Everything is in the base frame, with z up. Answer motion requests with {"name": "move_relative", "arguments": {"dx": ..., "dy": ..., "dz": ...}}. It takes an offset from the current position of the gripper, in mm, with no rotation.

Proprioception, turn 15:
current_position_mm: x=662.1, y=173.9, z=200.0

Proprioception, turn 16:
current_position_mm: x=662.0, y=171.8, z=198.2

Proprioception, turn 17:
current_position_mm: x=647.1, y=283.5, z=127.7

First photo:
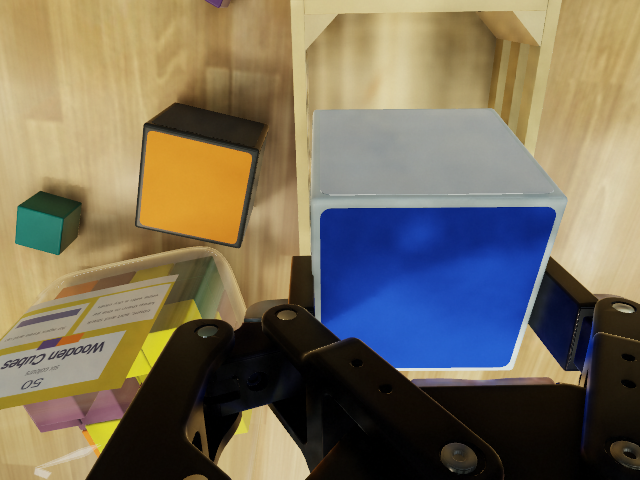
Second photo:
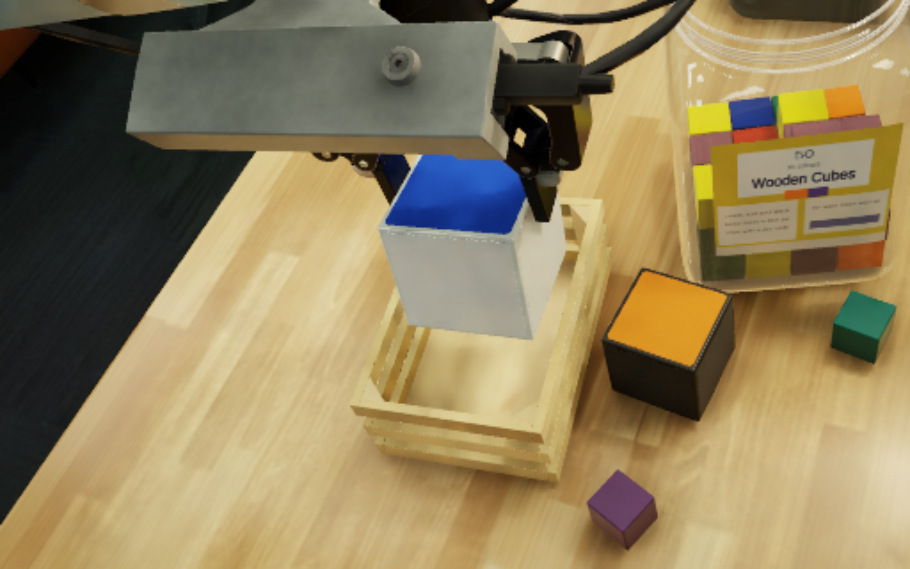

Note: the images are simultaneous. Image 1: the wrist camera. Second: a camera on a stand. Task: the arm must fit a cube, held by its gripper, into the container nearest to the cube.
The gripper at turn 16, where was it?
x=662.0, y=171.8, z=198.2

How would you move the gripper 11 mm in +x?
{"name": "move_relative", "arguments": {"dx": 11.0, "dy": 0.0, "dz": 0.0}}
